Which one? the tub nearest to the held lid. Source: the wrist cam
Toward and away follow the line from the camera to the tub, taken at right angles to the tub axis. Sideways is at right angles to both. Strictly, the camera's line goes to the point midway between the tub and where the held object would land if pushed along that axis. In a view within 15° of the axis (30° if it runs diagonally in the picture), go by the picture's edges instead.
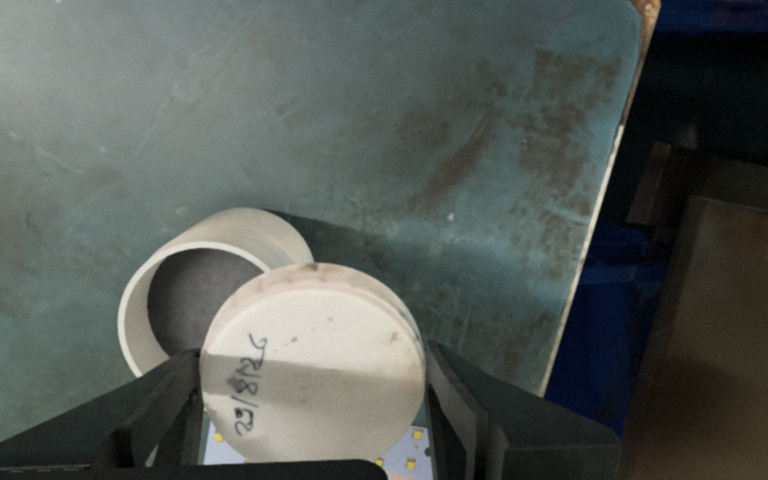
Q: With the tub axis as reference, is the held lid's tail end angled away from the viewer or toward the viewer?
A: away
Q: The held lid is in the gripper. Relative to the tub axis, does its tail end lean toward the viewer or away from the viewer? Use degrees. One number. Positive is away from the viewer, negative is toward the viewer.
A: 9.5
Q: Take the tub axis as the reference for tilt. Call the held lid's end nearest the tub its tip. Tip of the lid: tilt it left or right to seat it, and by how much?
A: Right by 8.5°
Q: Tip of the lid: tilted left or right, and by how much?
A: Left by 8.5°
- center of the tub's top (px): (207, 328)
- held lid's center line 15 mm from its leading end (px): (313, 389)
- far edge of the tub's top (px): (172, 405)
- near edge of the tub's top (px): (244, 249)
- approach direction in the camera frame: [-0.01, -0.18, 0.98]
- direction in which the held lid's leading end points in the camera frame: [-0.07, -0.39, 0.92]
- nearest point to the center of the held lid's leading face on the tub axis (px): (201, 337)
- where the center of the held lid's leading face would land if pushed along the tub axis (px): (316, 350)
